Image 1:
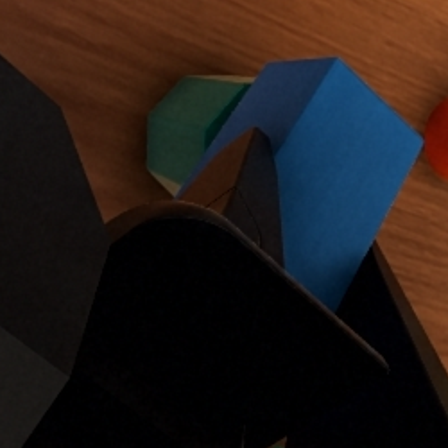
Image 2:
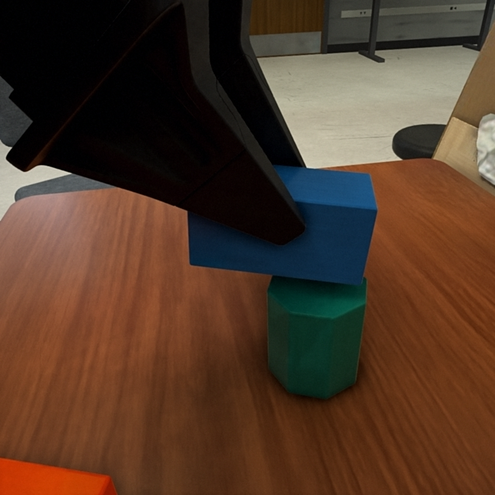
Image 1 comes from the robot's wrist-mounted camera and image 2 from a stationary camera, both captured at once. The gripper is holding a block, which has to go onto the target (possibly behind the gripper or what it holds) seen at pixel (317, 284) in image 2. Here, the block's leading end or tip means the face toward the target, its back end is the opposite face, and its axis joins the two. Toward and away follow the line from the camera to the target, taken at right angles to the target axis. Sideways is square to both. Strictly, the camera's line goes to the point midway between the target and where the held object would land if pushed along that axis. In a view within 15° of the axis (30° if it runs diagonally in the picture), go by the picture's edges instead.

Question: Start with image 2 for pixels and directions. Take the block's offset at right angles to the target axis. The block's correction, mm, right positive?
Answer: 15 mm

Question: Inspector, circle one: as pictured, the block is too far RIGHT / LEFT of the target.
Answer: Left

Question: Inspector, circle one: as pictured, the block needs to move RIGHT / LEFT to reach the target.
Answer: Right

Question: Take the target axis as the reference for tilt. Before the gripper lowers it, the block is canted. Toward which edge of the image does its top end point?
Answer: Right

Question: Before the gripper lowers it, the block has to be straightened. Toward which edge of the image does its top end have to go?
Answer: Left

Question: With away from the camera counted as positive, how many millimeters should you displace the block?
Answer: -5 mm

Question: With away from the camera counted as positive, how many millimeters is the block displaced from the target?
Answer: 5 mm

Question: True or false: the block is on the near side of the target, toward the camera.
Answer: False
